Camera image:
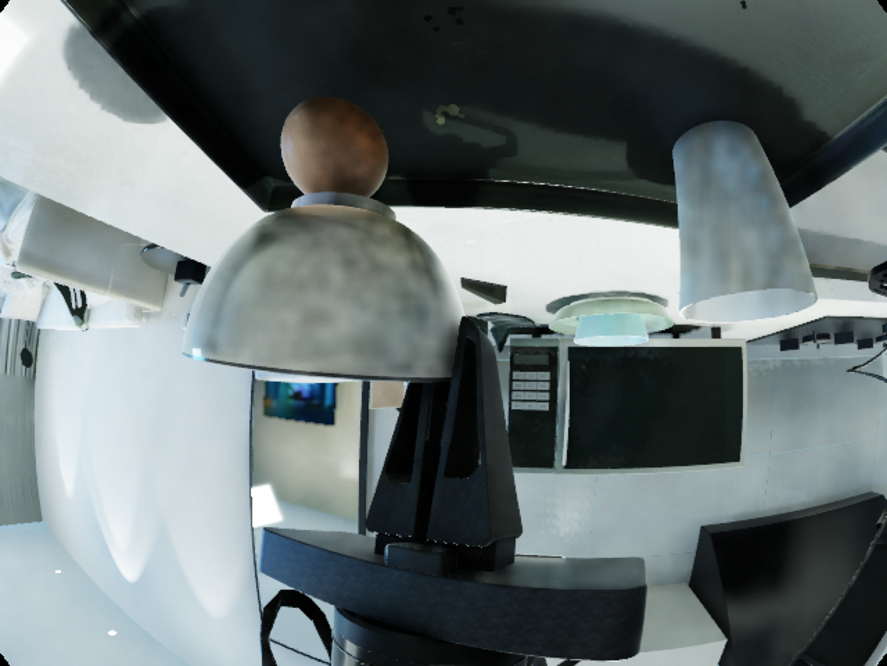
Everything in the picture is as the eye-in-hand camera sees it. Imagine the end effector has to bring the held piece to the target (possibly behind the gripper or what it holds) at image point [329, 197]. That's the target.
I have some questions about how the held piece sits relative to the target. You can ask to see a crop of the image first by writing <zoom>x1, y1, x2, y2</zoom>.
<zoom>230, 110, 450, 330</zoom>
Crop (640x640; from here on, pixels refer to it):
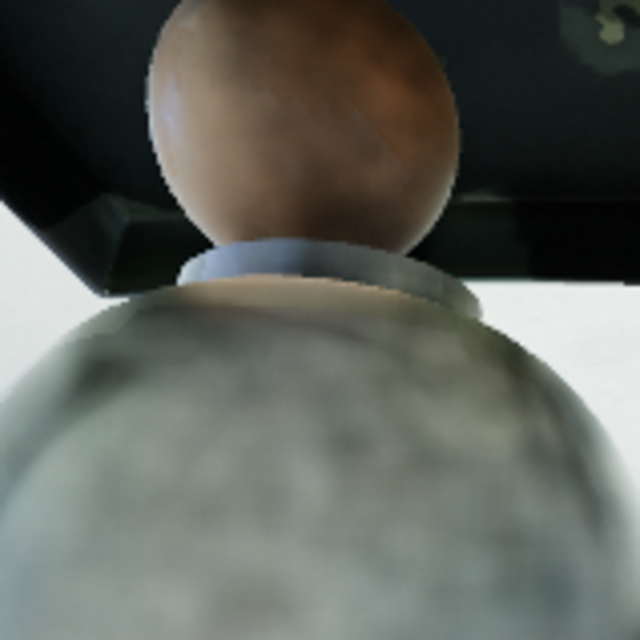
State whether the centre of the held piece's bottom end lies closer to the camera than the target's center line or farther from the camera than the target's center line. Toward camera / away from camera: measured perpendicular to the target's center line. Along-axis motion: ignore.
Farther
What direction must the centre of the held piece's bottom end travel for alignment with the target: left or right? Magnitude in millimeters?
6.9 mm left
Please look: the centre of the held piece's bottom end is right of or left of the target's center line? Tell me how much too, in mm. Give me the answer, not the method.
6.9 mm right
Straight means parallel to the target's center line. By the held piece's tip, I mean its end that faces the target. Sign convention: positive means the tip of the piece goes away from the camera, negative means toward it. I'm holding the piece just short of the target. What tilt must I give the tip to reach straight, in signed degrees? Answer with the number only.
6
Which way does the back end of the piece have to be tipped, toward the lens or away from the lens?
Toward the lens
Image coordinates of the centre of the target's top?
(289, 256)
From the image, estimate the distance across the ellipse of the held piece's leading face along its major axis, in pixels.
307
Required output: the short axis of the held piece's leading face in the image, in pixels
104
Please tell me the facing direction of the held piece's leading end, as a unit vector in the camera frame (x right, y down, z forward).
[0.08, -1.00, 0.05]
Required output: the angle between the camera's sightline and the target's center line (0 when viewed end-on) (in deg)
62
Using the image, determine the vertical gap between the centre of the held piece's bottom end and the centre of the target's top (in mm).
2.9
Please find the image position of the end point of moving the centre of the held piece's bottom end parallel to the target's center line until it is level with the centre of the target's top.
(332, 282)
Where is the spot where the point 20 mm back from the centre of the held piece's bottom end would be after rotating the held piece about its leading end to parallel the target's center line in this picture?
(312, 427)
